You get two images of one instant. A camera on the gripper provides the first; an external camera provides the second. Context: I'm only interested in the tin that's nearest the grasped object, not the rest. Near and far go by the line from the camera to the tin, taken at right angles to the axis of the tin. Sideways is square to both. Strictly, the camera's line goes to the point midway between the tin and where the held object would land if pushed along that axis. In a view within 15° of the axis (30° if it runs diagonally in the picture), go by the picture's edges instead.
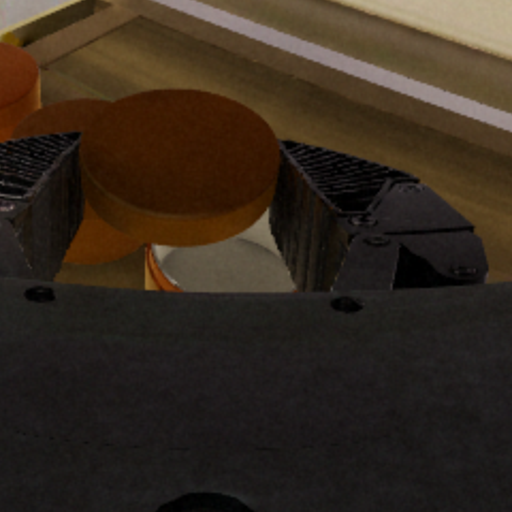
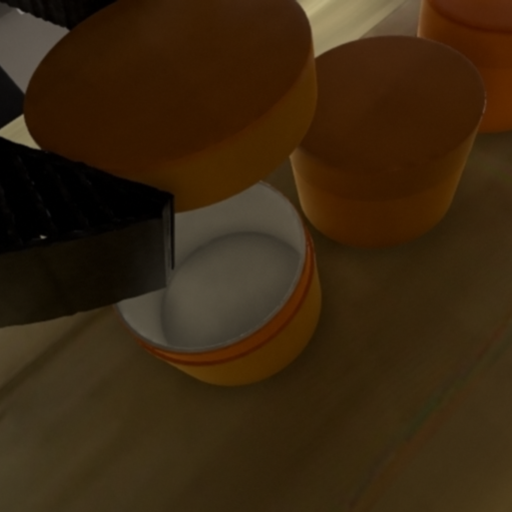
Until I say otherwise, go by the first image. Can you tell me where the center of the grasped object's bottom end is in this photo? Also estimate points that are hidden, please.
(178, 174)

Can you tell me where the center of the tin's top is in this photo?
(234, 239)

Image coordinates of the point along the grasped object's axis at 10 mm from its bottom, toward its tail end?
(180, 146)

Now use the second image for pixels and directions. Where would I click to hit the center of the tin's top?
(204, 253)

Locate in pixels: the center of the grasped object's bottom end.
(187, 110)

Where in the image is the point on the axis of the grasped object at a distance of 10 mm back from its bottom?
(165, 61)

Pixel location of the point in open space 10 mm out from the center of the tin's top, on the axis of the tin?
(188, 229)

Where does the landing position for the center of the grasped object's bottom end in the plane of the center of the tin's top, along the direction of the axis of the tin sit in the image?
(225, 194)

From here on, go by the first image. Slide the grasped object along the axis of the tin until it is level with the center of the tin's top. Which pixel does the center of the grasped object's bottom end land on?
(173, 236)

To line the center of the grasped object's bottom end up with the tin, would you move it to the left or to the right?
Right

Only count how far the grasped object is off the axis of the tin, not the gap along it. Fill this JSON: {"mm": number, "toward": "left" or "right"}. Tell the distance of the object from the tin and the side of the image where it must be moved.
{"mm": 17.8, "toward": "right"}
